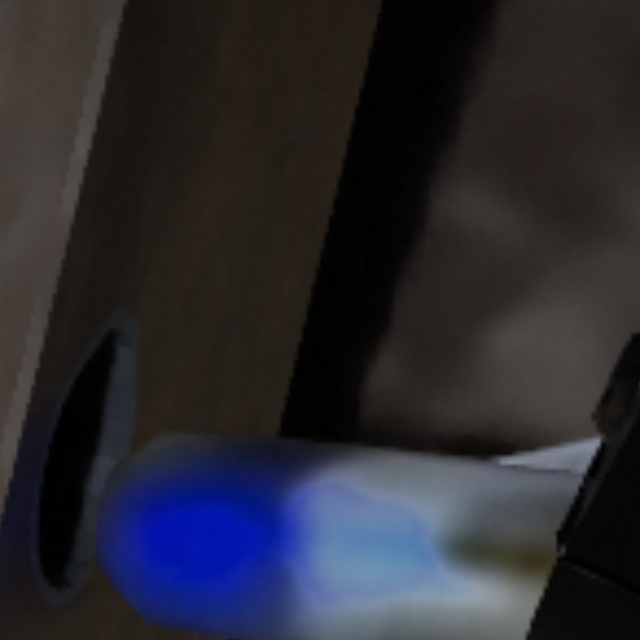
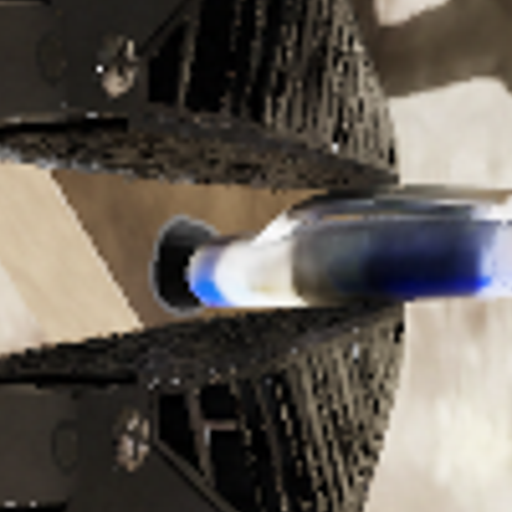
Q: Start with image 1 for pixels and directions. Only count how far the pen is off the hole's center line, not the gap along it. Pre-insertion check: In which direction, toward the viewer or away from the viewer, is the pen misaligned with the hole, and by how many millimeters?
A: Away from the viewer, 2 mm
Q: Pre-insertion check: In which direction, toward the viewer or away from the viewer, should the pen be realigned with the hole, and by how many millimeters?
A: Toward the viewer, 2 mm
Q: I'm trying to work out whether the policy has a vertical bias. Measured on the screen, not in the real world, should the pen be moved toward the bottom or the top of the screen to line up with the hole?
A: Top
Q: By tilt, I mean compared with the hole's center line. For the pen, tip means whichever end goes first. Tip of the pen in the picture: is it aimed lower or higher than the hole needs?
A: lower
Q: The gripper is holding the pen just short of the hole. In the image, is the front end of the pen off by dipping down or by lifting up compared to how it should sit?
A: down
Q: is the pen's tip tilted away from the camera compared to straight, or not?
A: yes
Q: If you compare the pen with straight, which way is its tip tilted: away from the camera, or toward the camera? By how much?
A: Away from the camera, 6 degrees
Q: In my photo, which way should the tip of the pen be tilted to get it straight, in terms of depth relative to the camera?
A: Toward the camera
